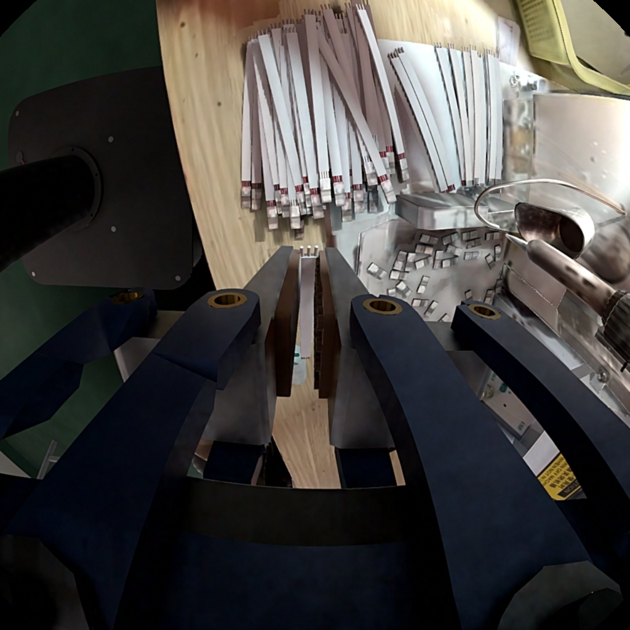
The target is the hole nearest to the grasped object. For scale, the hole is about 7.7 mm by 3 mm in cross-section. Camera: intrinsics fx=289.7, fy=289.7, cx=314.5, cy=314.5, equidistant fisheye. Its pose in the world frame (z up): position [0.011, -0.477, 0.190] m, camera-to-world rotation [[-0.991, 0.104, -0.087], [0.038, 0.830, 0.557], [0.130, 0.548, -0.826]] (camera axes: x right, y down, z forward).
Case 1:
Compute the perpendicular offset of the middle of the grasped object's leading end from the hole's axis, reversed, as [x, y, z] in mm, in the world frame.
[7.2, -4.6, -9.2]

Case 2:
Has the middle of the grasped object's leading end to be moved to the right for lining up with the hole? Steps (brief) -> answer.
Leading end at (305, 358), hole at (294, 355)
Gap along the axis ≈ 17.8 mm
Pushed straight in, it lands at (305, 367)
Its miss has a component of 10.2 px to the right
Scale that way ≈ 1.38 px/mm
Offset = 10.2 / 1.38 = 7.4 mm
So: No

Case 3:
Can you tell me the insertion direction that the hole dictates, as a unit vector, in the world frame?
[-0.01, 0.89, -0.45]

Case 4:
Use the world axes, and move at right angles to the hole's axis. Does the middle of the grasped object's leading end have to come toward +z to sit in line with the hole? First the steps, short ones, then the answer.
Move to the right ≈ -7.4 mm, along [-1.00, 0.00, 0.03]
Move away from the viewer ≈ 10.1 mm, along [-0.03, -0.45, -0.89]
z: -7.4 × 0.03 + 10.1 × -0.89 = -9.2 mm
So: No

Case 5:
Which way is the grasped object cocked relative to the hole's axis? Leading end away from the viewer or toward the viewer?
Away

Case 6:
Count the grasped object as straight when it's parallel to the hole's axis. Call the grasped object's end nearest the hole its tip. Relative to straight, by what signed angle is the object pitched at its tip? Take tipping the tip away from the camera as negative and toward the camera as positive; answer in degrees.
-2°

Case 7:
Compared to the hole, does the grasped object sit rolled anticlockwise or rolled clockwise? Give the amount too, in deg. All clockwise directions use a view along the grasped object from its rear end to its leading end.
Hard to tell from this view: probably between 9° clockwise and 19° anticlockwise. I'd look again from closer, or from another side.

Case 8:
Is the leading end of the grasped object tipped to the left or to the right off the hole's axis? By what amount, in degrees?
Left, 1°

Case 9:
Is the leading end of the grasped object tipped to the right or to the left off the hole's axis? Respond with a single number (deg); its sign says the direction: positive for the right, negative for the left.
-1

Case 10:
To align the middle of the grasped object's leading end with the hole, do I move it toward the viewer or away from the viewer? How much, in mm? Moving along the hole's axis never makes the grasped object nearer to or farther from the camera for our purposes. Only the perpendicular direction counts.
Away, 10.1 mm

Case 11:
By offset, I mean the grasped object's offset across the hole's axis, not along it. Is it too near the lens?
Yes

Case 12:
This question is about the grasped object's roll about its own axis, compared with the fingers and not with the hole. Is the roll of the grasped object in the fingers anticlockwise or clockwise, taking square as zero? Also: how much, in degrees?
Unclear from this view: somewhere between 20° clockwise and 9° anticlockwise. A closer look or another angle would help.

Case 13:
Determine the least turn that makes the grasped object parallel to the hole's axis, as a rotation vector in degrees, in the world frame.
[2, 1, 1]
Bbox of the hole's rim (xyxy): [289, 353, 299, 357]
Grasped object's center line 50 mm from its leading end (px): (306, 326)
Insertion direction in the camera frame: [-0.02, 0.49, 0.87]
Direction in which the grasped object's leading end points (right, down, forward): [-0.04, 0.45, 0.89]
